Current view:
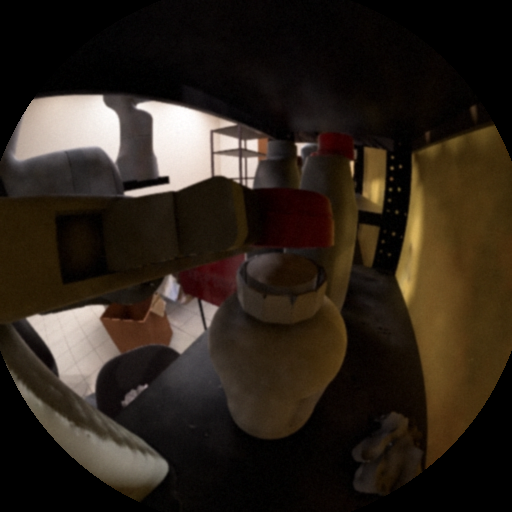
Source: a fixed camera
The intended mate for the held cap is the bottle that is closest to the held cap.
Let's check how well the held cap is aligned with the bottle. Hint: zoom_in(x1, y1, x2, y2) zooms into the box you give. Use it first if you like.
zoom_in(160, 160, 360, 360)
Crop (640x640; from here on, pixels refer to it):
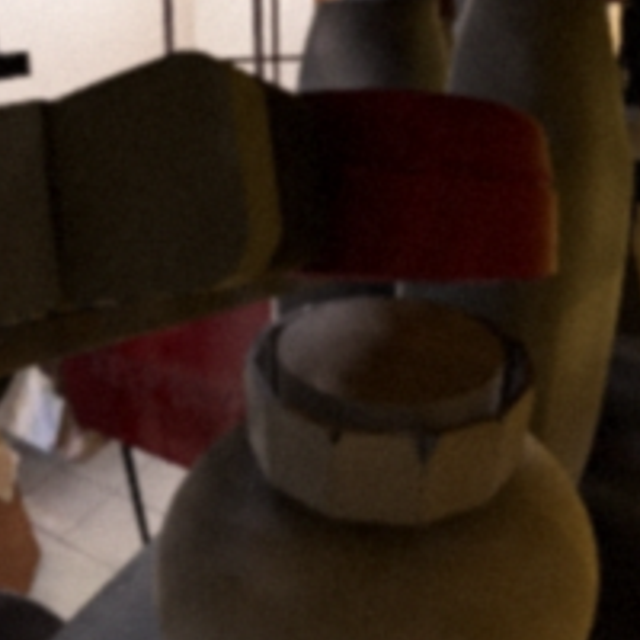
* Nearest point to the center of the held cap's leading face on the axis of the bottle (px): (394, 263)
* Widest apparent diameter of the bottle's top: 226 px
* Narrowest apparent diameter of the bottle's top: 105 px
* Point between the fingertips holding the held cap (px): (404, 181)
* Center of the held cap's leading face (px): (378, 263)
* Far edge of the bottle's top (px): (391, 298)
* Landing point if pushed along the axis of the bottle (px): (376, 343)
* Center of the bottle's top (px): (391, 342)
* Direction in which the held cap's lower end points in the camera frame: [-0.02, 0.99, 0.15]
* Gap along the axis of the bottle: 11.5 mm
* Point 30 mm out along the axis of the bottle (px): (398, 118)
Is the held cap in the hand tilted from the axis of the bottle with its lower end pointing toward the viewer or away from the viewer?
Toward
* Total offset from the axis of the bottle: 2.1 mm
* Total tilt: 15 deg
